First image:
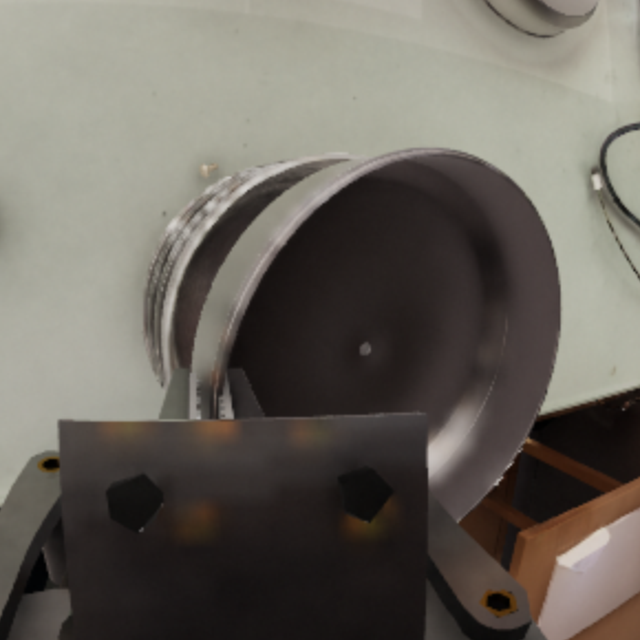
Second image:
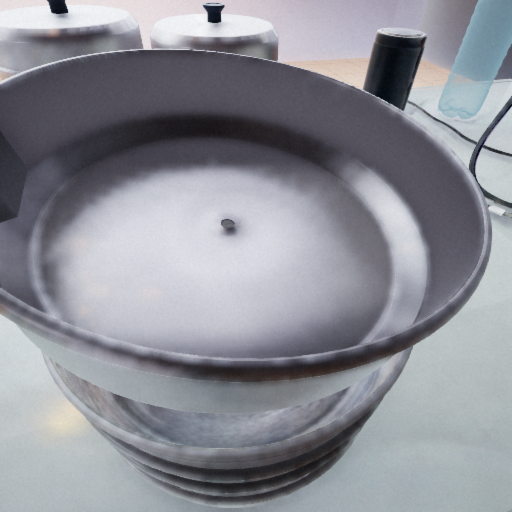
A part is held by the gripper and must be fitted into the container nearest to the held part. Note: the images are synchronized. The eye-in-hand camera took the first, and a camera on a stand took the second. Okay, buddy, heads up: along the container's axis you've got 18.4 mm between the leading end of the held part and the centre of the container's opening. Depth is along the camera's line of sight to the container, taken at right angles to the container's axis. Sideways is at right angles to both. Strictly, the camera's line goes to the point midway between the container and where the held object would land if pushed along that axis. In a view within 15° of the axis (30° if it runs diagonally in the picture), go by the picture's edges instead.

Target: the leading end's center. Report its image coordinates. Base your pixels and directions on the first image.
(363, 347)
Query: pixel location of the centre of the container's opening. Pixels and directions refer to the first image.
(346, 338)
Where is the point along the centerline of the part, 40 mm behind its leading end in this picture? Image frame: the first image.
(429, 382)
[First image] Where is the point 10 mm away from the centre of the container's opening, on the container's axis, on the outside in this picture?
(357, 343)
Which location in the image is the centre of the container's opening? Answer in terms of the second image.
(233, 258)
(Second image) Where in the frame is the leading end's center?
(227, 226)
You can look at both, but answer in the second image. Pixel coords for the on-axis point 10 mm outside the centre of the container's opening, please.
(233, 241)
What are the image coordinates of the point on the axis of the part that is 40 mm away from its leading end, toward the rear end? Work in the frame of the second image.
(237, 132)
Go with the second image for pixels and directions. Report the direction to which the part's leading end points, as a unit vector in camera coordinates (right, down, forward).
[-0.14, 0.68, 0.72]
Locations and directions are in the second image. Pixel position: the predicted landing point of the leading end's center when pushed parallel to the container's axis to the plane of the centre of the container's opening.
(228, 259)
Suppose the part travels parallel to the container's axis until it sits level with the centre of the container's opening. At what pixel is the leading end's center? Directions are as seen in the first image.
(341, 338)
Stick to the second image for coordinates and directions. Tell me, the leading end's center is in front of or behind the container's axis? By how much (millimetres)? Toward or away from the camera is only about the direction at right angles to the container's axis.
In front, 0.4 mm
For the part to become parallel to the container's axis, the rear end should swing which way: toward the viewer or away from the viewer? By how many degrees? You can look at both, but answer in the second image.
Away, 3.3°
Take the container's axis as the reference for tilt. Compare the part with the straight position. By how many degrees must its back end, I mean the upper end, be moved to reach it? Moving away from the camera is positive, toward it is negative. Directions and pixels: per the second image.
+3.3°
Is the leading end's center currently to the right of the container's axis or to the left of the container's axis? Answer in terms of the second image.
Left
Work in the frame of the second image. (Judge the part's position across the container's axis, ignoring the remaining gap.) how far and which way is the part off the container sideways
2.2 mm left
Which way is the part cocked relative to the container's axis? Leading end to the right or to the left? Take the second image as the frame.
Left
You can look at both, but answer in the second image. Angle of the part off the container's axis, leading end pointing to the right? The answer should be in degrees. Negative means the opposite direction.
-6.5
